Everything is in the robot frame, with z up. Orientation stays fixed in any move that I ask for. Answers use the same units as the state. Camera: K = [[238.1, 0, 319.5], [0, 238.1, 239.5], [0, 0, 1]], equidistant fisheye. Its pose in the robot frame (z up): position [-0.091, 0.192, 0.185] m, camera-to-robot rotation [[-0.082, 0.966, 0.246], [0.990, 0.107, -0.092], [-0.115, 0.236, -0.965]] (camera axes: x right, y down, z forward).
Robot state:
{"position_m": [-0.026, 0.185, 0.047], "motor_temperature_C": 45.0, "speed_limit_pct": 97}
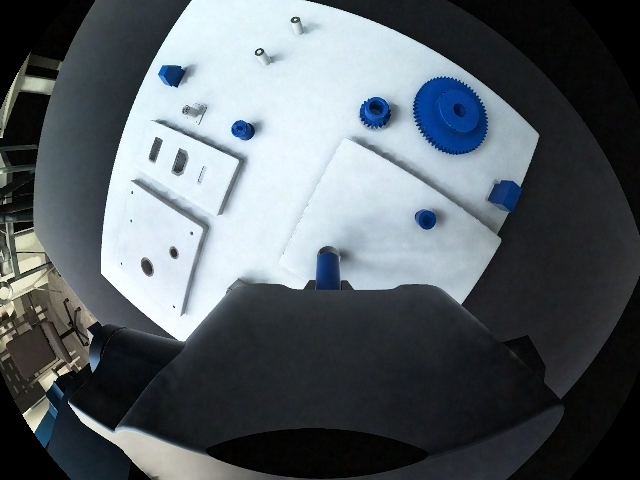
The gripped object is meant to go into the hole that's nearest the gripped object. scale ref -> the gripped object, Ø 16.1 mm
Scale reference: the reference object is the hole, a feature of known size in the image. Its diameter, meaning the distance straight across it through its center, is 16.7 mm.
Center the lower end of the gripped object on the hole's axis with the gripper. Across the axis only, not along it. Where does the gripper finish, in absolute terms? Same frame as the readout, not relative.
[-0.026, 0.185, 0.047]
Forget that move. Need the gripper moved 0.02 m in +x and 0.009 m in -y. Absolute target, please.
[-0.006, 0.176, 0.047]
